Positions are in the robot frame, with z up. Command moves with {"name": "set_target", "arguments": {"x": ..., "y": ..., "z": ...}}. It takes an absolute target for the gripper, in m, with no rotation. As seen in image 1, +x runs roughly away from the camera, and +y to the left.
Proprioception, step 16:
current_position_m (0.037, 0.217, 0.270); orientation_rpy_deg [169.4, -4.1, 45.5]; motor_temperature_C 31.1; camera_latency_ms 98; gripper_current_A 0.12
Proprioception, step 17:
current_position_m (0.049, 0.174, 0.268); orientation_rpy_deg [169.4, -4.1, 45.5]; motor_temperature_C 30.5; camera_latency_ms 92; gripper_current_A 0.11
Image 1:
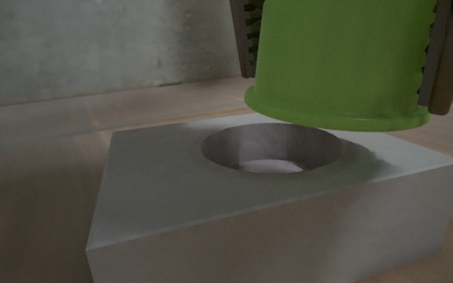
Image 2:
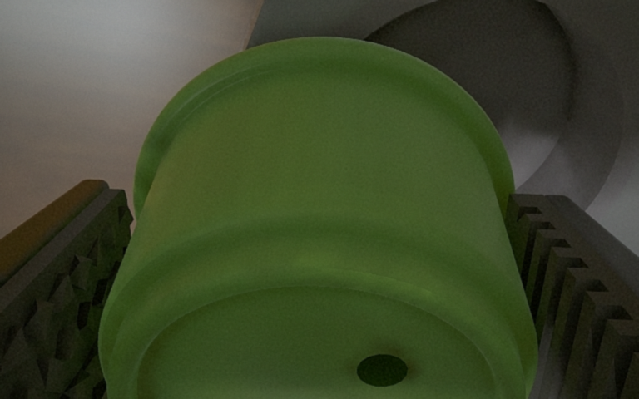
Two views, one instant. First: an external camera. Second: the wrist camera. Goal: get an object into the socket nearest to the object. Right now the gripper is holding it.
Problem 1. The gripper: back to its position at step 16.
{"name": "set_target", "arguments": {"x": 0.037, "y": 0.217, "z": 0.270}}
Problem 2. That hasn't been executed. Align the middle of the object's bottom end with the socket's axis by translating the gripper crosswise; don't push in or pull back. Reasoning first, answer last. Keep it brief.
Now at (0.049, 0.174, 0.268)
Move by (0.017, 0.016, 0.000)
x: 0.049 + 0.017 = 0.066
y: 0.174 + 0.016 = 0.190
z: 0.268 + 0.000 = 0.268
So: {"name": "set_target", "arguments": {"x": 0.066, "y": 0.190, "z": 0.268}}
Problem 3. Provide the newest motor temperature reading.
30.5 C
